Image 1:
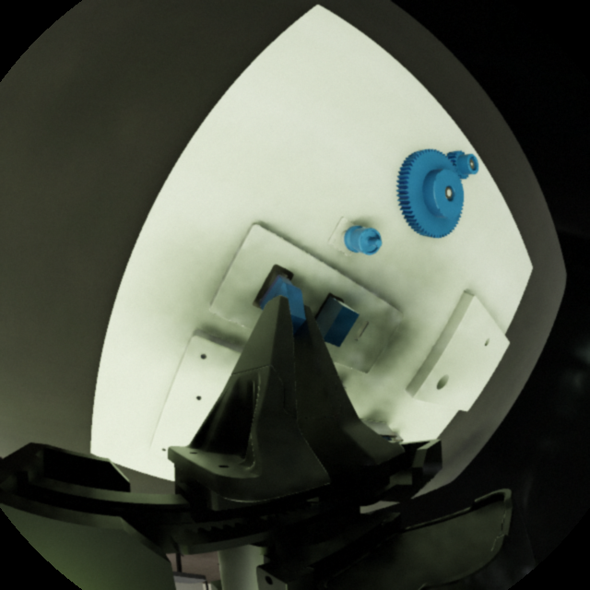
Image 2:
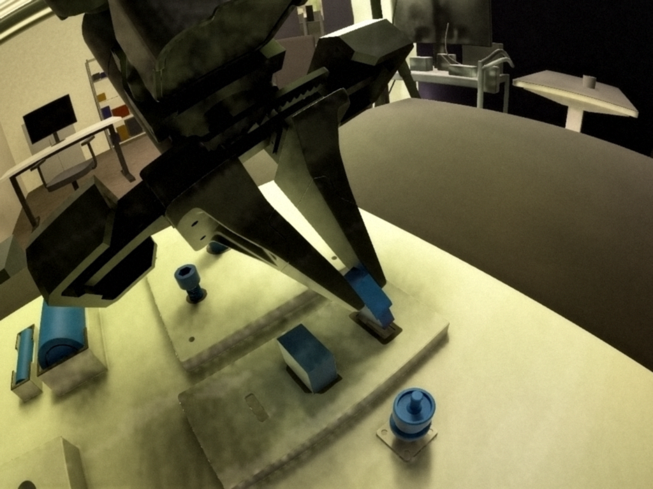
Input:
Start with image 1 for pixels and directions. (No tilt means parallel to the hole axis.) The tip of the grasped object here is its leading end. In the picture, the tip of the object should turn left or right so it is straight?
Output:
right
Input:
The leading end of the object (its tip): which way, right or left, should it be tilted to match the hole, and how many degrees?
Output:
Right, 5°
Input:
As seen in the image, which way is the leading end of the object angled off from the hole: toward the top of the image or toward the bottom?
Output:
top
